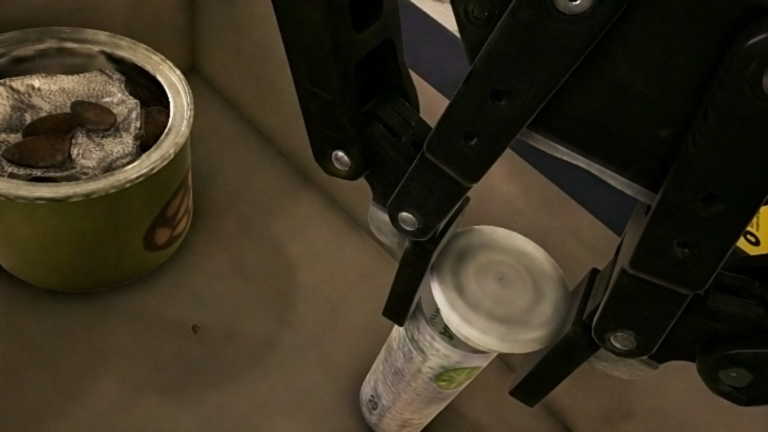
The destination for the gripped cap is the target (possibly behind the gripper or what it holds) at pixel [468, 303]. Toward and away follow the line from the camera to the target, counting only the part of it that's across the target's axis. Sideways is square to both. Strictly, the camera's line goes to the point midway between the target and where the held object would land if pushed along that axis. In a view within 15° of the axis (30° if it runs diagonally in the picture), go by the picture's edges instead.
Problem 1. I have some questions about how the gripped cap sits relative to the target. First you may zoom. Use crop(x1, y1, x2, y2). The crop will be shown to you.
crop(340, 182, 590, 432)
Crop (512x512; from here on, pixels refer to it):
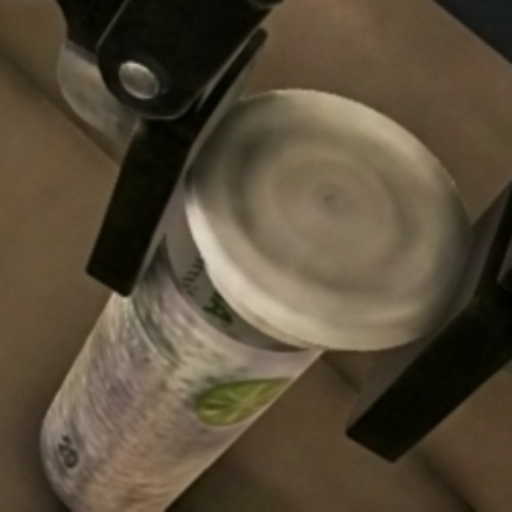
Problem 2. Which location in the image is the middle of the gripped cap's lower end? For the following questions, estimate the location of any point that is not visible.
(303, 249)
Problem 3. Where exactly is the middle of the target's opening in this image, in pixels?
(263, 248)
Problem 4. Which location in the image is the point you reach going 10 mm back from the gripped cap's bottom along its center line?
(331, 205)
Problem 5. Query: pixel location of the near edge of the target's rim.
(208, 317)
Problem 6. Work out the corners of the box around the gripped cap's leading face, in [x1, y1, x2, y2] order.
[198, 160, 408, 350]
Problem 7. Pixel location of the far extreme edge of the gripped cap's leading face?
(352, 184)
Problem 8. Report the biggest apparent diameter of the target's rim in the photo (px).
210 px
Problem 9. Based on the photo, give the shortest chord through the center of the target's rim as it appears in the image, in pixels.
164 px
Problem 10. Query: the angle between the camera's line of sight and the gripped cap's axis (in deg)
38°
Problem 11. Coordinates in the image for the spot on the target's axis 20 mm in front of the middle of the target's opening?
(322, 169)
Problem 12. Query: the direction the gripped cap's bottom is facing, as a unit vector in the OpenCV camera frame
[-0.18, 0.64, 0.74]
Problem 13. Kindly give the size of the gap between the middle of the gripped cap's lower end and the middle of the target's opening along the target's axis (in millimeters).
10.1 mm
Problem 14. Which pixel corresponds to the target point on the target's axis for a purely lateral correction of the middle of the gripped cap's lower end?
(291, 210)
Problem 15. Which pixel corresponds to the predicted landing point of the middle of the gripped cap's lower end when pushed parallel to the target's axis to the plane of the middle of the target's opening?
(274, 285)
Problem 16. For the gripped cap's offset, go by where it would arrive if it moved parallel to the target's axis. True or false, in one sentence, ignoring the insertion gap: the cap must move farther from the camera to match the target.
True, it must move farther from the camera.
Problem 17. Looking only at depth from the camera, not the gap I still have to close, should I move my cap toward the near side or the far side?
Toward the far side.
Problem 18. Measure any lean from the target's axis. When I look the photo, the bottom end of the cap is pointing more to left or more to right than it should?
right
